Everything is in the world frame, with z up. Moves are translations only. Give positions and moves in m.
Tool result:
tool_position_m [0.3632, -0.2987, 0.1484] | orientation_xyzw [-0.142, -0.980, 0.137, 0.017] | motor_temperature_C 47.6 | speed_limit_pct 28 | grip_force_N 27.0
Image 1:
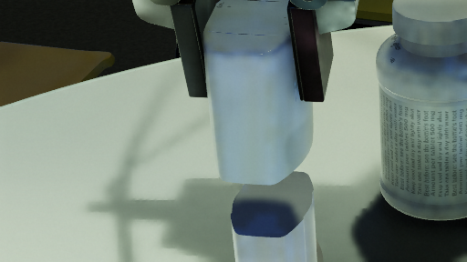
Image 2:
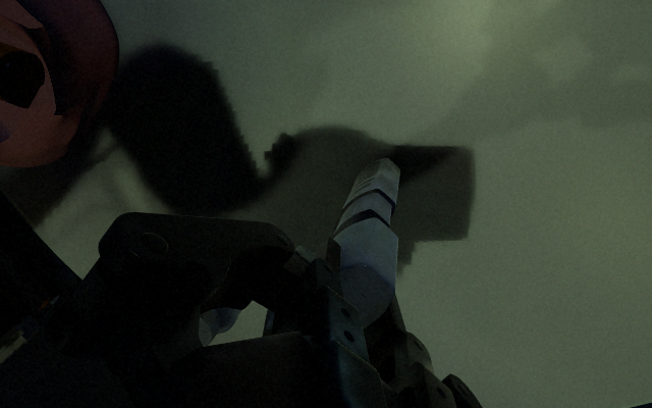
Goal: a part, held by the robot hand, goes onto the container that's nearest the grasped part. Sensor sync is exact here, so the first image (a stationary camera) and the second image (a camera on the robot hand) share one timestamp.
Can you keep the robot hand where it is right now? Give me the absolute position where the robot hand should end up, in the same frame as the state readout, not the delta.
[0.3632, -0.2987, 0.1484]
